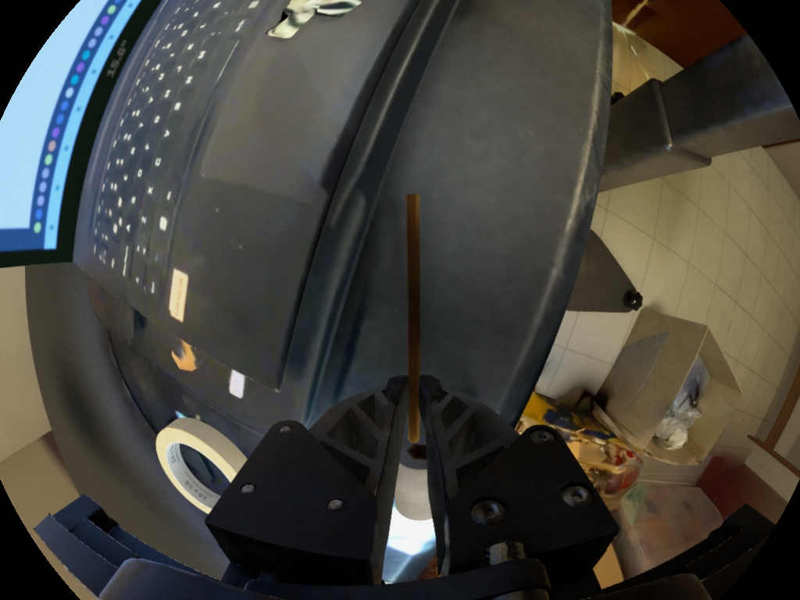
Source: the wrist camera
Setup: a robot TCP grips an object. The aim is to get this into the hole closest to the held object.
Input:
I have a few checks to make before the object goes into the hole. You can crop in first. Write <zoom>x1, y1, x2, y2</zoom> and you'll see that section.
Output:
<zoom>350, 350, 470, 470</zoom>
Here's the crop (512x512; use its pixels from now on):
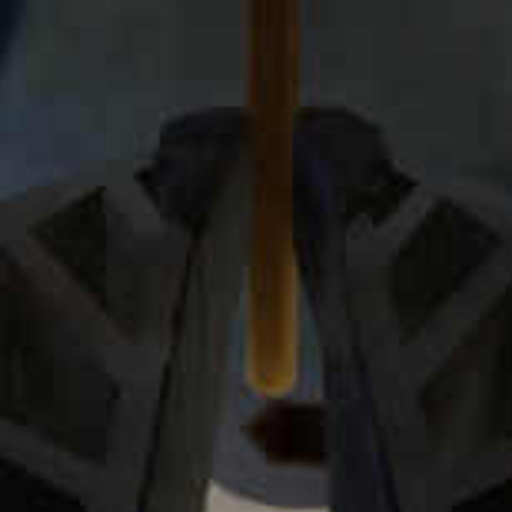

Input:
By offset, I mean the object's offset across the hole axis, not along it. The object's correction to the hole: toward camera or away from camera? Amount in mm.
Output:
Away from camera, 1.7 mm.

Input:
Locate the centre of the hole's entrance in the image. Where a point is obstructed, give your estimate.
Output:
[304, 433]

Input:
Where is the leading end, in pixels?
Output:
[271, 382]

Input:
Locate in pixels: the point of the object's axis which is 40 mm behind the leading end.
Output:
[272, 14]

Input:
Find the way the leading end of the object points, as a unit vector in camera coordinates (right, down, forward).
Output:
[0.02, 0.98, 0.17]

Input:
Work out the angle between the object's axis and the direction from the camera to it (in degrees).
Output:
54°

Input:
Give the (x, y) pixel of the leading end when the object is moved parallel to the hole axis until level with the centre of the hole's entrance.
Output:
[271, 443]

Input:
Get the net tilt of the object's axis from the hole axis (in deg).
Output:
0°
